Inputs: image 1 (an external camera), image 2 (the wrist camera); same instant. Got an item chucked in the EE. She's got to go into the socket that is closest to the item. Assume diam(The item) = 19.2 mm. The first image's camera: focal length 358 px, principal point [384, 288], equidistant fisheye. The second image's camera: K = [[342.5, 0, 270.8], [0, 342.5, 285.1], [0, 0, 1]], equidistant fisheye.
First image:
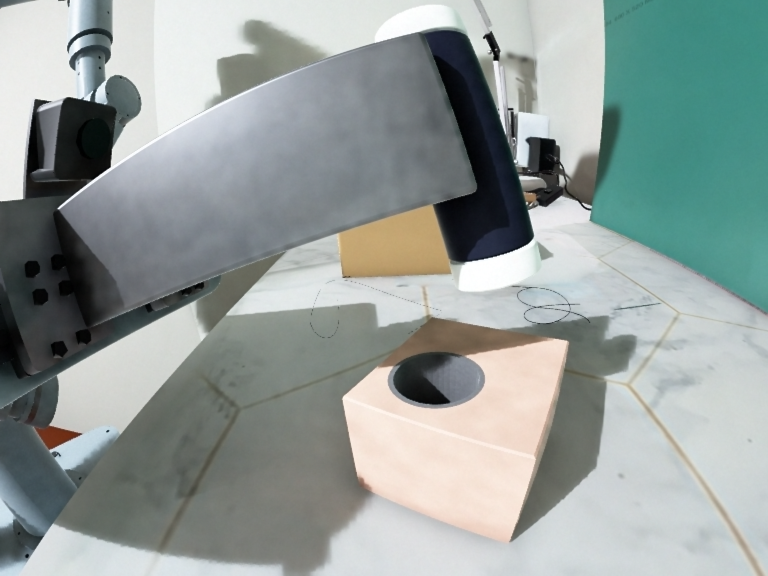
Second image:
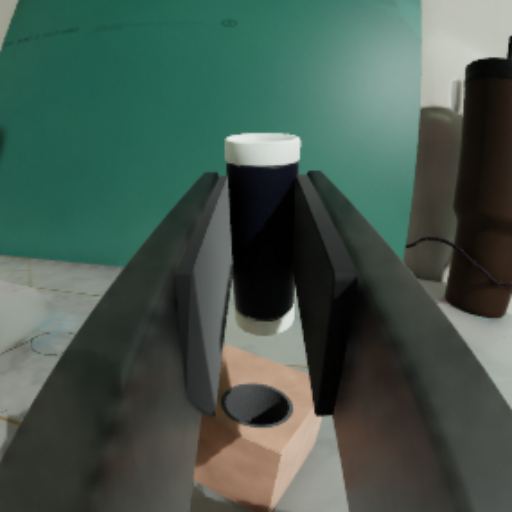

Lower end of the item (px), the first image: [498, 276]
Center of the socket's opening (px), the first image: [436, 377]
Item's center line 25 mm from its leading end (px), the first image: [466, 161]
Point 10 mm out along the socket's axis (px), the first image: [435, 341]
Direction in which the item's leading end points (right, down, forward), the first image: [0.30, 0.93, 0.20]
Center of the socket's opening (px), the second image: [257, 403]
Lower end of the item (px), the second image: [264, 317]
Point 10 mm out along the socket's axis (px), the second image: [260, 378]
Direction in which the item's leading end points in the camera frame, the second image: [0.00, 0.85, 0.53]
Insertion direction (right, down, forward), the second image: [-0.13, 0.94, 0.31]
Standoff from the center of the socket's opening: 24.7 mm
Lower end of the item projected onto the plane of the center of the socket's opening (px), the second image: [256, 380]
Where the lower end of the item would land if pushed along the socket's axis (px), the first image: [493, 372]

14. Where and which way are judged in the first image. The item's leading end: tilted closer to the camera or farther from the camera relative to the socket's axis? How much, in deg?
6° closer

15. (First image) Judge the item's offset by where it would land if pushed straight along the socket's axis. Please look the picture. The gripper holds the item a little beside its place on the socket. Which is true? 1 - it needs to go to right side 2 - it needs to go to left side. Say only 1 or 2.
2

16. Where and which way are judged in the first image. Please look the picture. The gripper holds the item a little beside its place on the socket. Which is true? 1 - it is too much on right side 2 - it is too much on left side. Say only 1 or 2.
1
